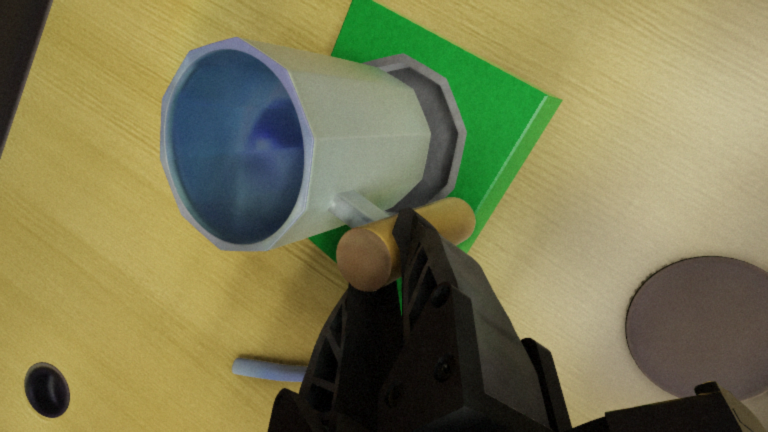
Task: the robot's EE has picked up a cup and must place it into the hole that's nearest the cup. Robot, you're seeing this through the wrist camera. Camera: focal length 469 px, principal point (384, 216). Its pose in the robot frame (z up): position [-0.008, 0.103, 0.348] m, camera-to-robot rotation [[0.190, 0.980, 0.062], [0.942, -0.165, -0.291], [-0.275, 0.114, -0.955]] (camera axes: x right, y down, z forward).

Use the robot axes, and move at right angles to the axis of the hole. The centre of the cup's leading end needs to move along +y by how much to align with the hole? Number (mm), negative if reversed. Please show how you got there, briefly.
Move toward the bottom of the picture ≈ 0.7 mm, along [0.98, -0.21, -0.04]
Move to the far side ≈ -11.1 mm, along [-0.21, -0.93, -0.29]
y: 0.7 × -0.21 + -11.1 × -0.93 = 10.2 mm
Answer: +10.2

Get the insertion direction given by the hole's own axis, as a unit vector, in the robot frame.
[0.02, 0.29, -0.96]

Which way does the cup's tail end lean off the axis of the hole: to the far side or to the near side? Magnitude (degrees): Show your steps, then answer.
If it were straight, the cup would be seen about 35° from end-on
It's seen about 31° from end-on
Its tail end leans 35 - 31 = 4° to the near side, so its leading end points to the far side
Answer: Near side, 4 deg

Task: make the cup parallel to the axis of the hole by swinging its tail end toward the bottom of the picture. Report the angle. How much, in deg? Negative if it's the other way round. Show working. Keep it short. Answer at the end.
Leading end at (366, 141)
50 mm back along its center line: (312, 144)
If it were straight, that would be at (307, 141)
The difference has a component of 3.7 px toward the bottom of the picture
At about 2.09 px/mm, that's 3.7 / 2.09 = 1.8 mm
Its tail end leans asin(1.8 / 50) = 2° that way, so its leading end points toward the top of the picture
Answer: -2

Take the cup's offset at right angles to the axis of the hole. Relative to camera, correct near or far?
Near

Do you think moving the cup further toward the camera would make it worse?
No

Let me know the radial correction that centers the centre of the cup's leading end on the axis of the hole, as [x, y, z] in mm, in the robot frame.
[3.0, 10.3, 3.2]

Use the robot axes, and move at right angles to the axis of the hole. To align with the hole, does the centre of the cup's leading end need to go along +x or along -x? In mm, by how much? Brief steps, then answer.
Move toward the bottom of the picture ≈ 0.7 mm, along [0.98, -0.21, -0.04]
Move to the far side ≈ -11.1 mm, along [-0.21, -0.93, -0.29]
x: 0.7 × 0.98 + -11.1 × -0.21 = 3.0 mm
Answer: +x, 3.0 mm

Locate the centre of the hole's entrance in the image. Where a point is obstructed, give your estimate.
(387, 142)

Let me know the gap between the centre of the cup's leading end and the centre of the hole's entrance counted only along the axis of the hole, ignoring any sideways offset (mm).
4.6 mm

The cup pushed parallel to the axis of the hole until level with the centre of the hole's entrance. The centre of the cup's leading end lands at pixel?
(371, 141)
